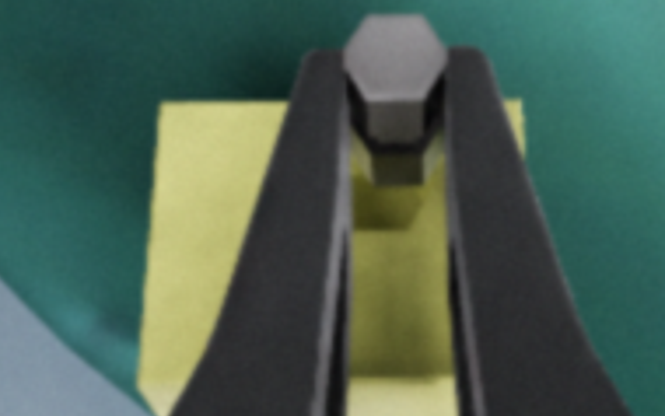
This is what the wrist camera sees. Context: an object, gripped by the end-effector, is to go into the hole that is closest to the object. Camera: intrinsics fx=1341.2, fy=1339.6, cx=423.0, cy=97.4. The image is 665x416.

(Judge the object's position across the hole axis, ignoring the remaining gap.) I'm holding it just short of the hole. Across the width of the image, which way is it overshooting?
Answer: To the right.
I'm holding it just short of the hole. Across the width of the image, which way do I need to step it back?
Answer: To the left.
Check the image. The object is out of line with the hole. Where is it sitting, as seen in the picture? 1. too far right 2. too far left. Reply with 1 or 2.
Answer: 1
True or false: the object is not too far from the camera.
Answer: True
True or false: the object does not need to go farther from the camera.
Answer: False
